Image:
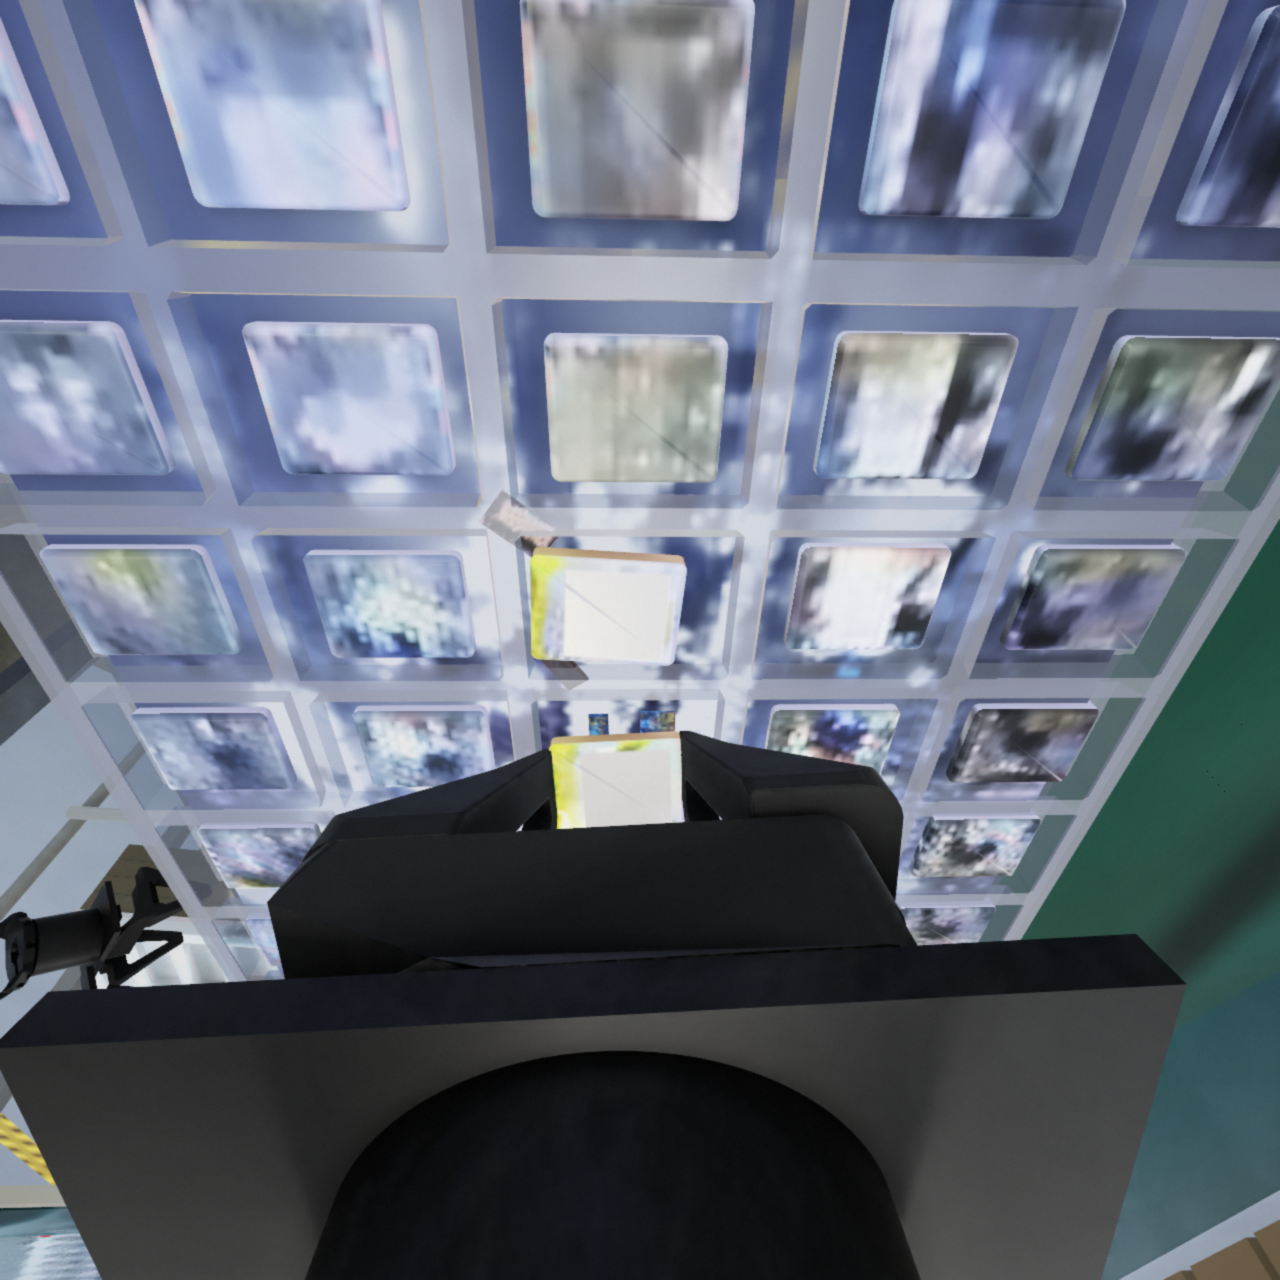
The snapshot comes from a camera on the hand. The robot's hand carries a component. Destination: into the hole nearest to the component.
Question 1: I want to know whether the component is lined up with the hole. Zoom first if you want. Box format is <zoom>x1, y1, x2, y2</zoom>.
<zoom>560, 640, 900, 980</zoom>
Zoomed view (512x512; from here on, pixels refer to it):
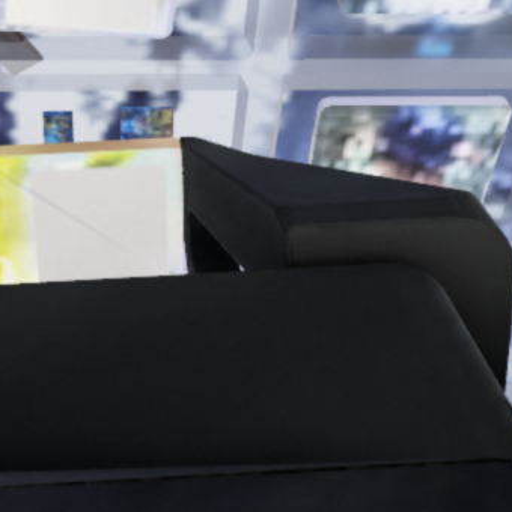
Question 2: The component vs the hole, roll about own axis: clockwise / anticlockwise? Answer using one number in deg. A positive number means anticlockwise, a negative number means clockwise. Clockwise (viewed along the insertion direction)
+3
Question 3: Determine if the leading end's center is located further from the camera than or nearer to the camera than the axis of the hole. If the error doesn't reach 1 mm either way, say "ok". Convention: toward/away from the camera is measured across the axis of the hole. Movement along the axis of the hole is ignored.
further
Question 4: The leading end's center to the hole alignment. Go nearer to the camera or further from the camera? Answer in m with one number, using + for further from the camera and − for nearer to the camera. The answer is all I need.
-0.004
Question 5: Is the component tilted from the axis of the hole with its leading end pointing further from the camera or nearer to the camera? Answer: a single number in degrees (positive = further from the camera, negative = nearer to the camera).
+16
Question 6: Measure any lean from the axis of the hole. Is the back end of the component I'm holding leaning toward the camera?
Yes.
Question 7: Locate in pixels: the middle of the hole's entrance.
(102, 174)
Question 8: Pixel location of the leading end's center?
(88, 210)
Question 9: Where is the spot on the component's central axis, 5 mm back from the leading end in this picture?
(88, 226)
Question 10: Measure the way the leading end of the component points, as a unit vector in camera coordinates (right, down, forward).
[-0.03, -0.32, 0.95]
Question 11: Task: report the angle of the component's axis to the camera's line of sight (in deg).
31 deg
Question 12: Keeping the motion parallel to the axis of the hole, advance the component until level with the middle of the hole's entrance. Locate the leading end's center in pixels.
(88, 191)
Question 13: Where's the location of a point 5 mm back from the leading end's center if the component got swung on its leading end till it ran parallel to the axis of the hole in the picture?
(88, 232)
